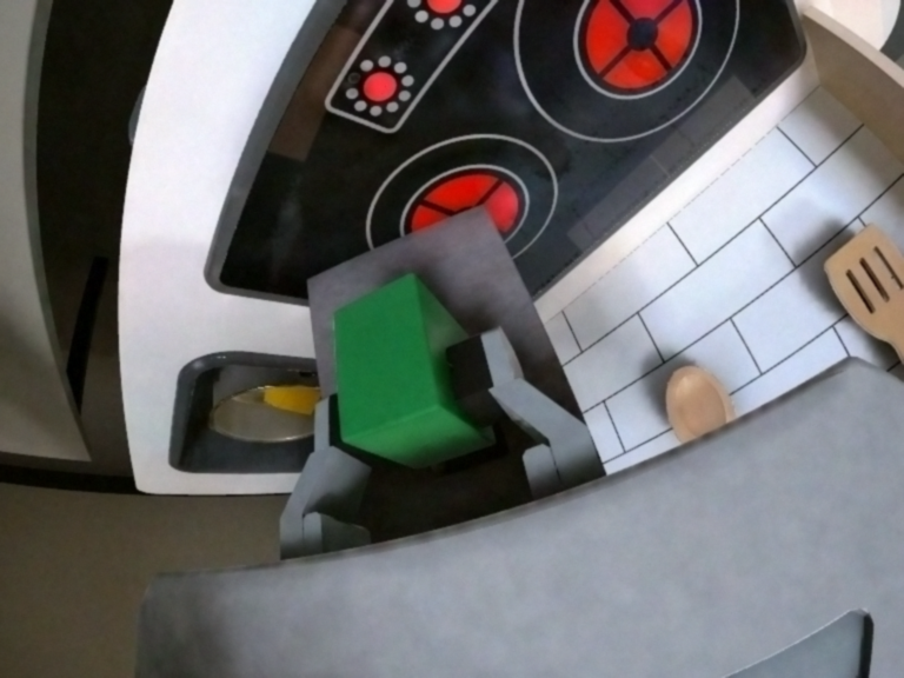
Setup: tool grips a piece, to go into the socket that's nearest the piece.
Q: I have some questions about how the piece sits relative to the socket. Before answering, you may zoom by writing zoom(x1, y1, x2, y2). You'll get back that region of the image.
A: zoom(330, 250, 600, 520)
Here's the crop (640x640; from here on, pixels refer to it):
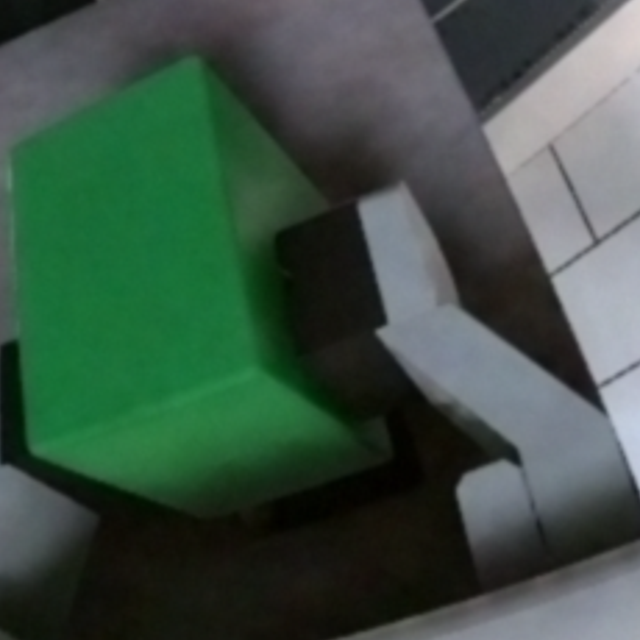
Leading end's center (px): [270, 356]
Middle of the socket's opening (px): [298, 390]
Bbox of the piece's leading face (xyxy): [165, 199, 398, 522]
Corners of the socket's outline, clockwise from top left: [183, 306], [344, 244], [427, 481], [248, 543]
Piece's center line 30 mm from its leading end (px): [148, 268]
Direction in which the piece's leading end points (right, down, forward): [0.41, 0.43, 0.80]
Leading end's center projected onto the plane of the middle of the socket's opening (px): [303, 390]
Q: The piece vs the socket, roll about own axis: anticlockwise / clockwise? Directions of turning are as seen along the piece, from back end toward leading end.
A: Clockwise
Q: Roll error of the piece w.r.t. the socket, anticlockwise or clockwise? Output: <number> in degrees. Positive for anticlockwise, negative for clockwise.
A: -3
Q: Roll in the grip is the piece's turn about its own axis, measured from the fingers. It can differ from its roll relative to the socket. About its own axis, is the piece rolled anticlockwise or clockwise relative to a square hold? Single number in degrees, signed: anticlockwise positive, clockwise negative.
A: -1
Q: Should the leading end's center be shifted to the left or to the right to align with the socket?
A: Left
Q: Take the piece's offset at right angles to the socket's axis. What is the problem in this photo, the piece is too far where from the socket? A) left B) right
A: B
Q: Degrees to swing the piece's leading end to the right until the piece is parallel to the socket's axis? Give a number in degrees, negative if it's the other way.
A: -10
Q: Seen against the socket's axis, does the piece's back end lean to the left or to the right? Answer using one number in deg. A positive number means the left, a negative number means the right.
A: 10
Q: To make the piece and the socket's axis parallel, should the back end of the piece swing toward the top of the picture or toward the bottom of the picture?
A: Down
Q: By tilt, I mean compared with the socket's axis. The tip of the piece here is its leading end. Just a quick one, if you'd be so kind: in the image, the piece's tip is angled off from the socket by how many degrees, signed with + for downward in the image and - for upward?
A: +2°
